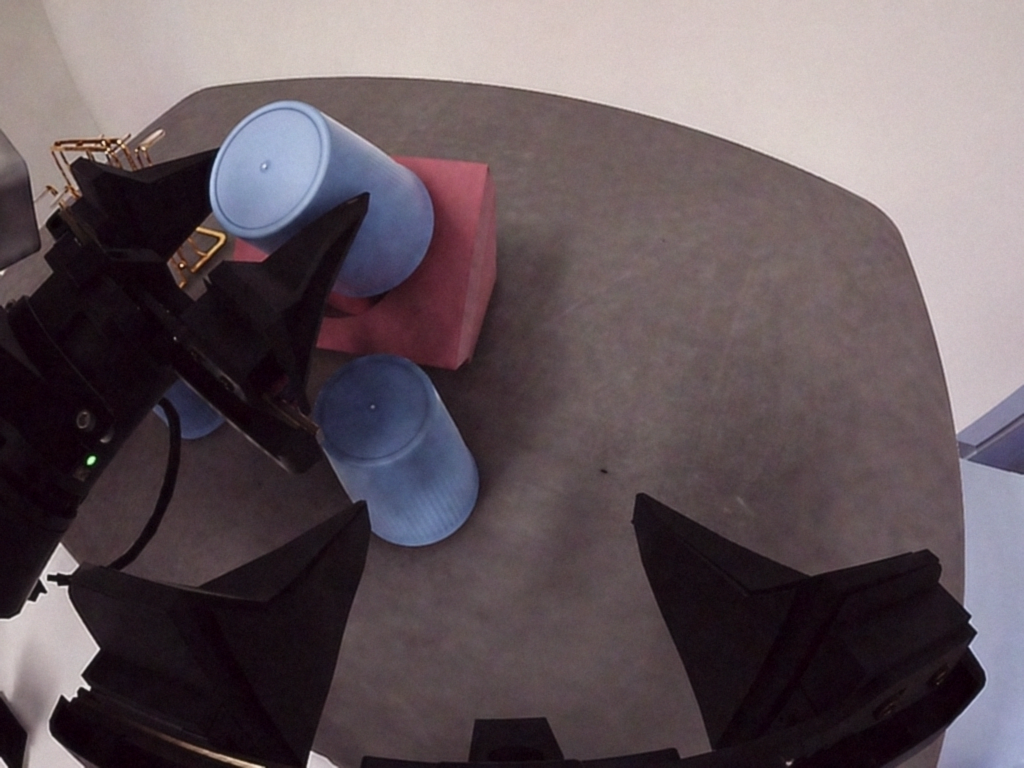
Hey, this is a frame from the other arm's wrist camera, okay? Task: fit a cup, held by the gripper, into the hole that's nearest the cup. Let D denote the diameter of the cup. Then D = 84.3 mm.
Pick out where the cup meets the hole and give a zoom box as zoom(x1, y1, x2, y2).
zoom(170, 60, 500, 390)
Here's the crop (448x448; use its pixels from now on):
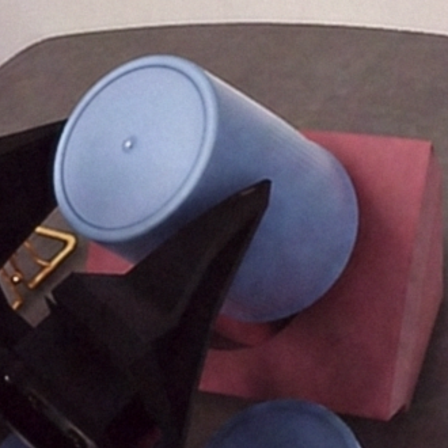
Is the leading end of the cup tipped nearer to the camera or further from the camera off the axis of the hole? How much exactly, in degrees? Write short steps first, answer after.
Leading end at (265, 226)
50 mm back along its center line: (214, 196)
If it were straight, that would be at (216, 209)
The difference has a component of 5.9 px further from the camera
At about 2.4 px/mm, that's 5.9 / 2.4 = 2.5 mm
Its back end leans asin(2.5 / 50) = 3° that way, so its leading end points nearer to the camera
Final answer: Nearer, 3°
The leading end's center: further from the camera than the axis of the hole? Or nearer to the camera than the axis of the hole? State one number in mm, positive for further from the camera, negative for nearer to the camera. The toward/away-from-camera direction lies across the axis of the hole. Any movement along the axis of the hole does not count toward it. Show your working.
Leading end at (265, 226), hole at (228, 256)
Gap along the axis ≈ 6.5 mm
Pushed straight in, it lands at (270, 228)
Its miss has a component of 31.6 px nearer to the camera
Scale that way ≈ 2.0 px/mm
Offset = 31.6 / 2.0 = 15.8 mm
Final answer: -15.8
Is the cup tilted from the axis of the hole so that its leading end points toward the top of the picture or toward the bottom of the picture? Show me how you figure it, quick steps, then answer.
Leading end at (265, 226)
50 mm back along its center line: (214, 196)
If it were straight, that would be at (216, 209)
The difference has a component of 12.6 px toward the top of the picture
At about 2.78 px/mm, that's 12.6 / 2.78 = 4.5 mm
Its back end leans asin(4.5 / 50) = 5° that way, so its leading end points toward the bottom of the picture
Final answer: Down
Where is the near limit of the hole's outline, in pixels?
(314, 280)
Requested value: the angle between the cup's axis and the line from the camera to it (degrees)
26°
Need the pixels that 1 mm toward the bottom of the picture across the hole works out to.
2.2
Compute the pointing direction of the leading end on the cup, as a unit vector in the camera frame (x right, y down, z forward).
[0.06, -0.10, 0.99]
